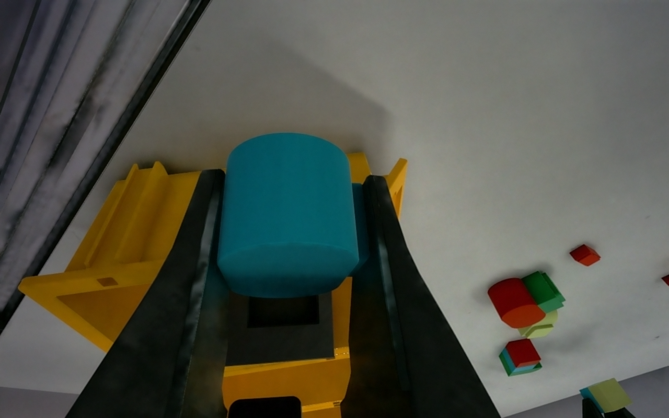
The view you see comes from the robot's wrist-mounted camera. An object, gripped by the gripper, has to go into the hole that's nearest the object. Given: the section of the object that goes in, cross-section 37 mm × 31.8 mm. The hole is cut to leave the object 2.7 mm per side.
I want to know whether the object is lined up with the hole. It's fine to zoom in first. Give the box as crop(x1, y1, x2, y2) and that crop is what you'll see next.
crop(140, 150, 370, 380)
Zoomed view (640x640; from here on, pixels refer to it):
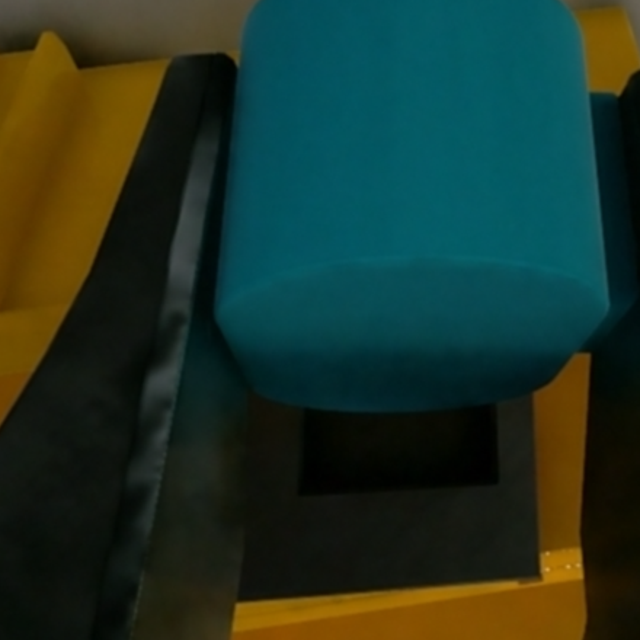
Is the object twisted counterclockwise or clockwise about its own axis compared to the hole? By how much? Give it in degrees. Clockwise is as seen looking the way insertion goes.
clockwise, 1°
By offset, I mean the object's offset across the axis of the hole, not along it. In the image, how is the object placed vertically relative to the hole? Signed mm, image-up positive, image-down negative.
+13.2 mm
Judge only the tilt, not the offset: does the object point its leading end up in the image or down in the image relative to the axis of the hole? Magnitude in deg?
down, 11°
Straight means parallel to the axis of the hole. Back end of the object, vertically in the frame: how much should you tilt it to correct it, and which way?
11°, down
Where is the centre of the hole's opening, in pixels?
(399, 400)
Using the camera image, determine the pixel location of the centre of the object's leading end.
(402, 306)
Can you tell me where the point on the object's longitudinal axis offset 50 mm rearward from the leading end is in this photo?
(419, 160)
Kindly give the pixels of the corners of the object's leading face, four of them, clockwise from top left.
(354, 209), (450, 210), (454, 411), (348, 414)
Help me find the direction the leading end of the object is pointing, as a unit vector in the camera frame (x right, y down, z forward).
[-0.17, 0.44, 0.88]
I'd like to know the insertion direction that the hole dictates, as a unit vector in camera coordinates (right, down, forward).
[-0.17, 0.26, 0.95]
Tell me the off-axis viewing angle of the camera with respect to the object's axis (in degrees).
17°
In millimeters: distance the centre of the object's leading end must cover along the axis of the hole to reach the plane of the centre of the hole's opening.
Unclear from nearly end-on: about 59 to 80 mm. A look from the side would help.
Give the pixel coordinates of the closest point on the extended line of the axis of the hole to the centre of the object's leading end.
(407, 395)
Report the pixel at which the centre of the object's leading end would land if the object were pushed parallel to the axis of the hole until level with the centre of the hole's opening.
(396, 338)
